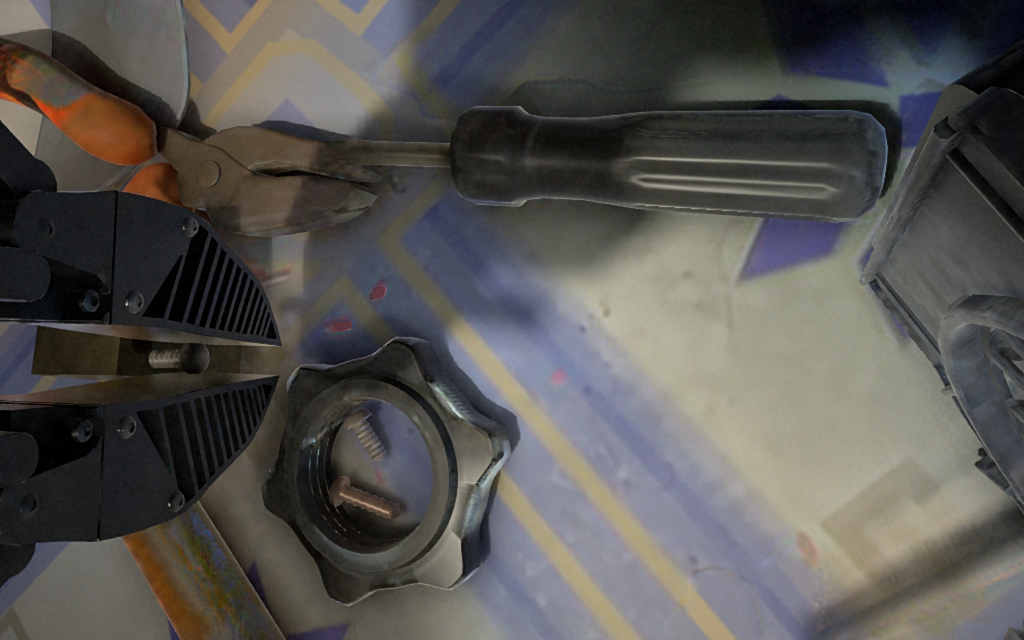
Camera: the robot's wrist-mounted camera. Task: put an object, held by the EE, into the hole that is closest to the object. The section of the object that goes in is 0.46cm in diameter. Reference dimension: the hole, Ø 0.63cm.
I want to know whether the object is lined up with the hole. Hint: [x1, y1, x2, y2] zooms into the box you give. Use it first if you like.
[110, 310, 220, 420]
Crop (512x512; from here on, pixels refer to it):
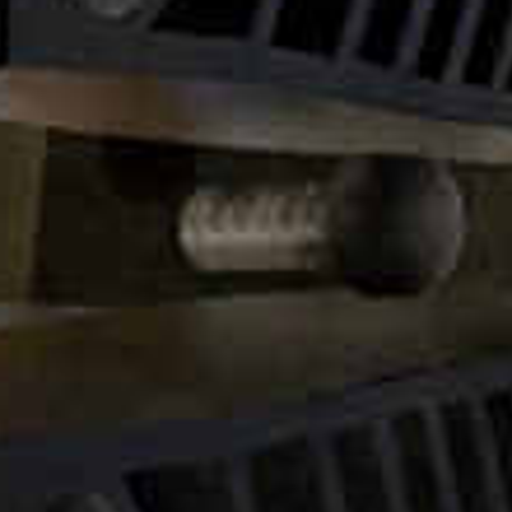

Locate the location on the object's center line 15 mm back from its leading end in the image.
(407, 222)

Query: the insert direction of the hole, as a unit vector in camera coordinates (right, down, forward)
[-0.93, 0.02, 0.36]

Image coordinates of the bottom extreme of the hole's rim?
(150, 209)

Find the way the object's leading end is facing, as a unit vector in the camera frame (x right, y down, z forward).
[-0.94, 0.04, 0.35]

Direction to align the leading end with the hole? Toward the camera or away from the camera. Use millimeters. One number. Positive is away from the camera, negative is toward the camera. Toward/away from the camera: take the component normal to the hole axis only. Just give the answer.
0

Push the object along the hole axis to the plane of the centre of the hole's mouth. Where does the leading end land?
(152, 229)

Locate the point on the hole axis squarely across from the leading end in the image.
(185, 150)

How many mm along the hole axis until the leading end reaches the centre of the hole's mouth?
2 mm

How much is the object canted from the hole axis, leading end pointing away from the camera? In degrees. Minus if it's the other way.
-0.4

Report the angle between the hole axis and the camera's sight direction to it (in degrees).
42.7°

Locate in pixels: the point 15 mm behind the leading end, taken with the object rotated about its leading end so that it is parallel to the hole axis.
(406, 228)

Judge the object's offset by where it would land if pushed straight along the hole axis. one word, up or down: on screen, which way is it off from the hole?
down

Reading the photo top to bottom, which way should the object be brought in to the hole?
Toward the top

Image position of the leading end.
(186, 229)

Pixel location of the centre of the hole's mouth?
(151, 150)

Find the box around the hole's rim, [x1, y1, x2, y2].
[102, 92, 198, 208]
